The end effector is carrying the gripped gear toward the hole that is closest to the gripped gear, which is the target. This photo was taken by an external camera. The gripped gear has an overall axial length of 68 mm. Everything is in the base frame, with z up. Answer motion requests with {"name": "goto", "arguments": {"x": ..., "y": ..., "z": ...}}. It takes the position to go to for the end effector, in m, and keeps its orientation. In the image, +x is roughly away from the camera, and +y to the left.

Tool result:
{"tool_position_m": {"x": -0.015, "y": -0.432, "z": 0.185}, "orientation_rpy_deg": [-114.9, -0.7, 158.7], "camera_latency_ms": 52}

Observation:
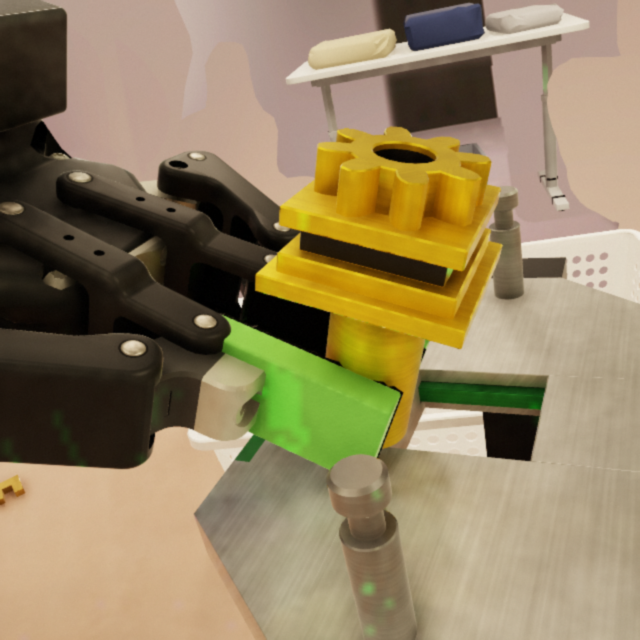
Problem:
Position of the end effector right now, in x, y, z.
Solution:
{"x": -0.015, "y": -0.432, "z": 0.185}
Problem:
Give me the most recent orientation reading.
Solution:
[-114.9, -0.7, 158.7]
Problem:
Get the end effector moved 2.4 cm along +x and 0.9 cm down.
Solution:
{"name": "goto", "arguments": {"x": 0.009, "y": -0.432, "z": 0.176}}
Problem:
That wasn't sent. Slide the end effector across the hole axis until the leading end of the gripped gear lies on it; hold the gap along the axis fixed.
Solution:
{"name": "goto", "arguments": {"x": -0.004, "y": -0.459, "z": 0.185}}
